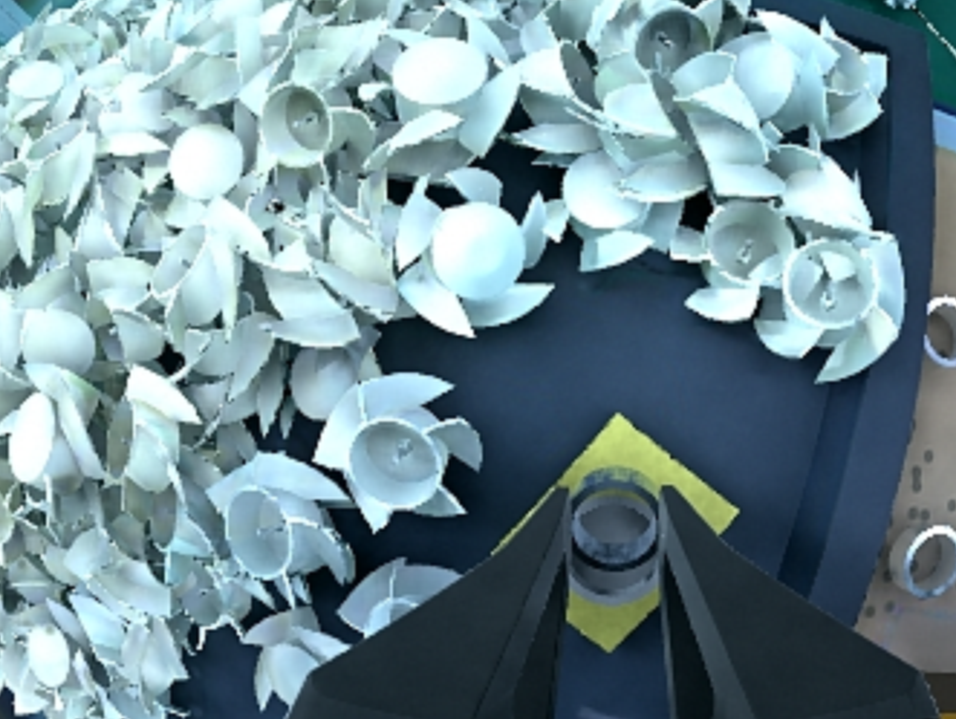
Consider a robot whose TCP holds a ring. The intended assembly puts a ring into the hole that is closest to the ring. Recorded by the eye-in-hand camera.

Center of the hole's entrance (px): [612, 551]
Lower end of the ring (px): [615, 510]
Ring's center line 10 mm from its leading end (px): [614, 525]
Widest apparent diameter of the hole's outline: 97 px
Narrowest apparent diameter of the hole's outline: 91 px
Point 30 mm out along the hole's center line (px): [607, 578]
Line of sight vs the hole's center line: 11°
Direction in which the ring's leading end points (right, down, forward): [0.10, 0.05, 0.99]

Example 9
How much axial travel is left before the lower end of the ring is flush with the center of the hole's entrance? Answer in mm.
Unclear when looking along the axis: probably 0 to 12 mm. A side view would settle it.
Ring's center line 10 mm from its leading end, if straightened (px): [614, 515]
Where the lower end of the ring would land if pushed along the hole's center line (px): [616, 507]

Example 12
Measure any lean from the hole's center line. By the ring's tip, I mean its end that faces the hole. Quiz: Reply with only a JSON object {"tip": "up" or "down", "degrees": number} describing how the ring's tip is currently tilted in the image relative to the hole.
{"tip": "up", "degrees": 15}

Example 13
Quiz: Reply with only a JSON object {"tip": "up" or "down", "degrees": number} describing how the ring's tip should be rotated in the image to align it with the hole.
{"tip": "down", "degrees": 15}

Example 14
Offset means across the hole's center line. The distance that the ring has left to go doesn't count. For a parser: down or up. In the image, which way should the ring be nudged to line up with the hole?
down

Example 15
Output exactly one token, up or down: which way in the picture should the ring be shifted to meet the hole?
down
